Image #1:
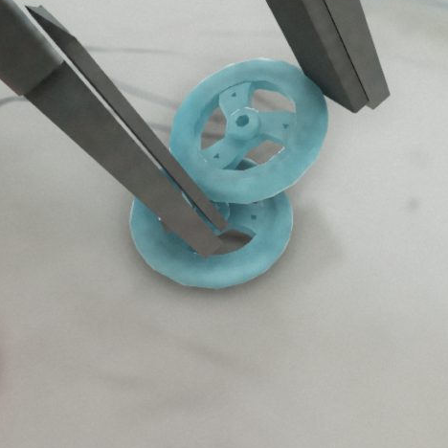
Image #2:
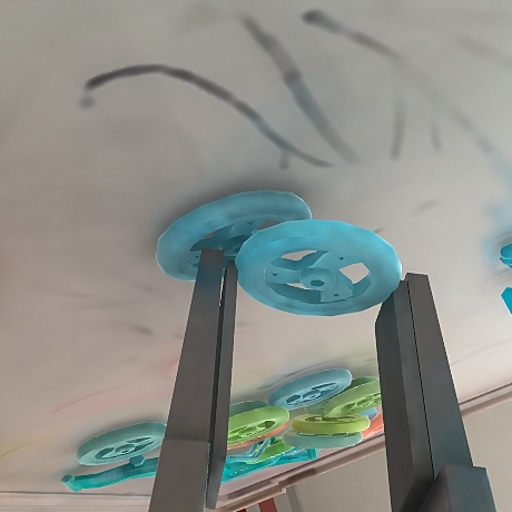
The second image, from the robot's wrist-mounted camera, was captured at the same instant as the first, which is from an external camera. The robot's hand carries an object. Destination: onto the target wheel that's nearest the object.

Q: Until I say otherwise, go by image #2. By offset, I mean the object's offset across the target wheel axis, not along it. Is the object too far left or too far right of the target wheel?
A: right
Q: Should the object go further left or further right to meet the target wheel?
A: left
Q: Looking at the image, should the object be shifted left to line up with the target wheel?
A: Yes
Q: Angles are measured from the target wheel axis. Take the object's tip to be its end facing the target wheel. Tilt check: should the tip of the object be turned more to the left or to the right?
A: left
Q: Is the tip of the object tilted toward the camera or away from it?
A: away
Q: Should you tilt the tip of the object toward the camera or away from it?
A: toward
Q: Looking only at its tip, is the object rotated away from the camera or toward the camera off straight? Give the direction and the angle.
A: Away from the camera, 11.5°
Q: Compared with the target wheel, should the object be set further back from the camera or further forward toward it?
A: Further back
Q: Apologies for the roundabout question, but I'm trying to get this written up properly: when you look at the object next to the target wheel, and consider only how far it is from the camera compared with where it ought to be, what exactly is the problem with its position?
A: It's too close to the camera
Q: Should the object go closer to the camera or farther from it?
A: Farther
